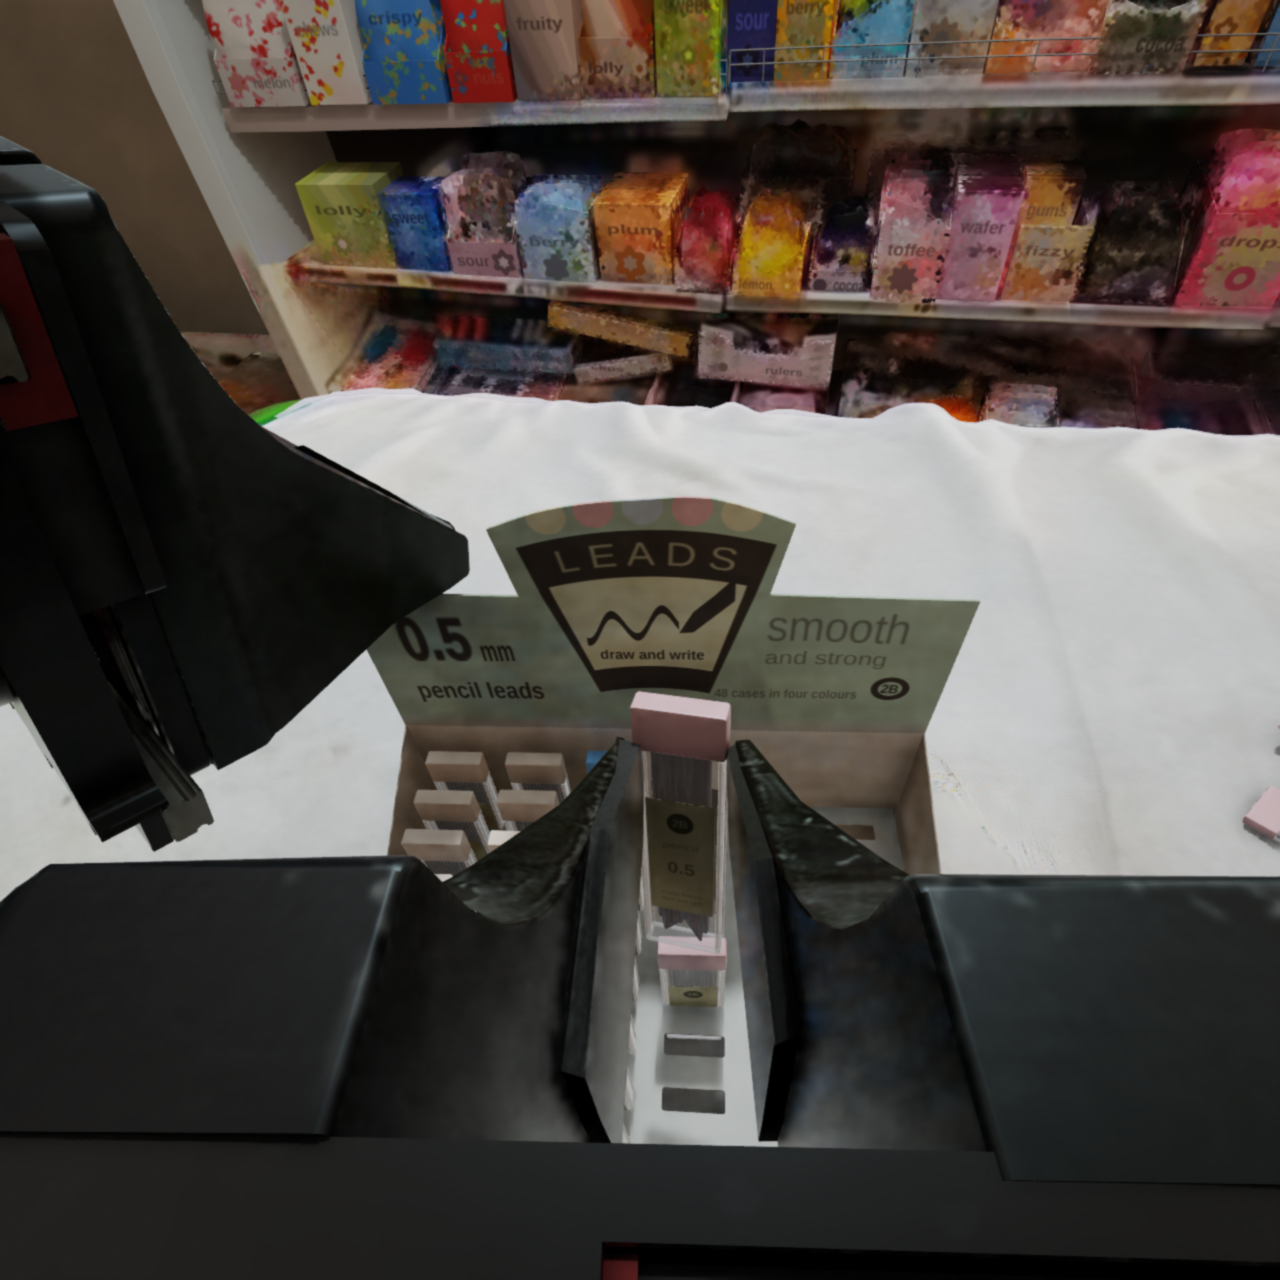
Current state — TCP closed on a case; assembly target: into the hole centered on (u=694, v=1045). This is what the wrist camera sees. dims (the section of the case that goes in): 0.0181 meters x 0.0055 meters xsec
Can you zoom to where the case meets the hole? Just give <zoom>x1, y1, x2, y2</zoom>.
<zoom>480, 750, 870, 1140</zoom>
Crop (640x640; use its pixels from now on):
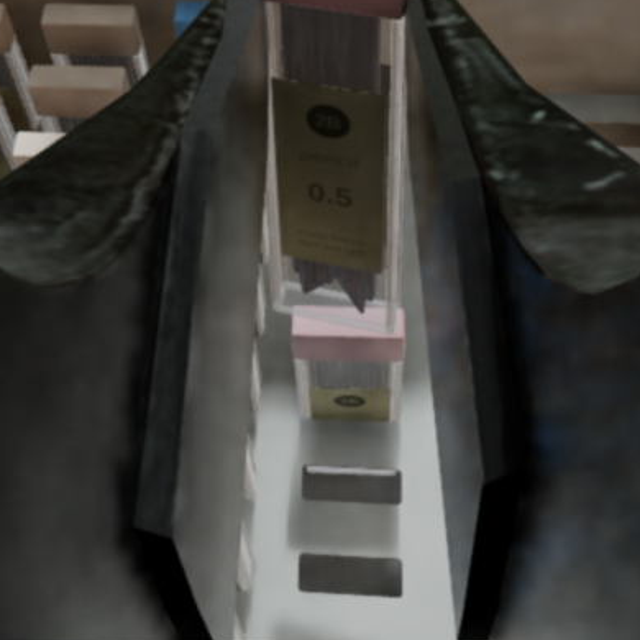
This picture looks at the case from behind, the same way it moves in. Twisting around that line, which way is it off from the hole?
Clockwise.
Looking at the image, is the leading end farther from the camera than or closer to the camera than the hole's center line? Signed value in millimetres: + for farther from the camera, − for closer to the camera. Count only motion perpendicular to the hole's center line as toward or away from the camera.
7.7
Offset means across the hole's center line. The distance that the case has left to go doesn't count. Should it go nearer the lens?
Yes
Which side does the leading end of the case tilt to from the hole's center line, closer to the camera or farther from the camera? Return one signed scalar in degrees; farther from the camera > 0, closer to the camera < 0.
-12
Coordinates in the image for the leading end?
(336, 308)
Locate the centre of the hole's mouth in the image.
(351, 484)
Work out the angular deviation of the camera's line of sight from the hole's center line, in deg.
15
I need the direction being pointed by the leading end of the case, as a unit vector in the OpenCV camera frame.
[0.04, 0.81, 0.58]
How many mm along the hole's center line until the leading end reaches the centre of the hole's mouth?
Can't tell exactly when looking along the axis: about 47 to 73 mm. A look from the side would help.
